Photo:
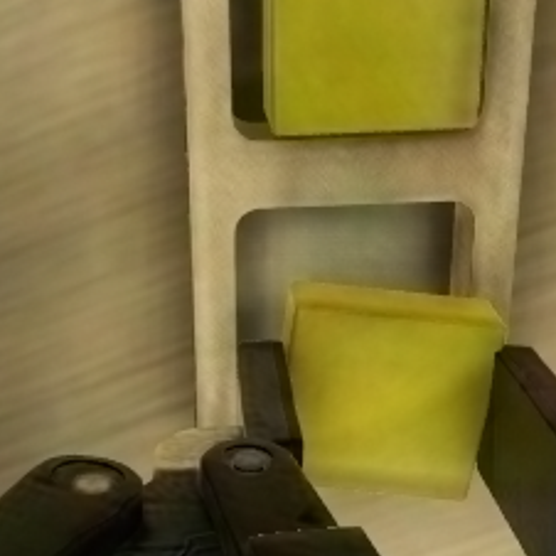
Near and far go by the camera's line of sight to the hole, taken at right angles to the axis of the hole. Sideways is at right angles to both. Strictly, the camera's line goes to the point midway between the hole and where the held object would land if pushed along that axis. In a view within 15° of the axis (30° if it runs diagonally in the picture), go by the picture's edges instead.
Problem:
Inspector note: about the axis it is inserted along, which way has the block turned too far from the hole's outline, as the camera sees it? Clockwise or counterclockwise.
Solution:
clockwise
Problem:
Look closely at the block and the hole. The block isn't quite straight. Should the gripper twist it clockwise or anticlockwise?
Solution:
anticlockwise
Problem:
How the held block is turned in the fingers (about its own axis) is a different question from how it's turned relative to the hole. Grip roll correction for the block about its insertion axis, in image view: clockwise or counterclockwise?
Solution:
counterclockwise
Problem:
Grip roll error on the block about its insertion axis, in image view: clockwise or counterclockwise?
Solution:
clockwise
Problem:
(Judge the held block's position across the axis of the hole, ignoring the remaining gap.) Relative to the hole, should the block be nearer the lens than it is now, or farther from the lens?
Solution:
Nearer
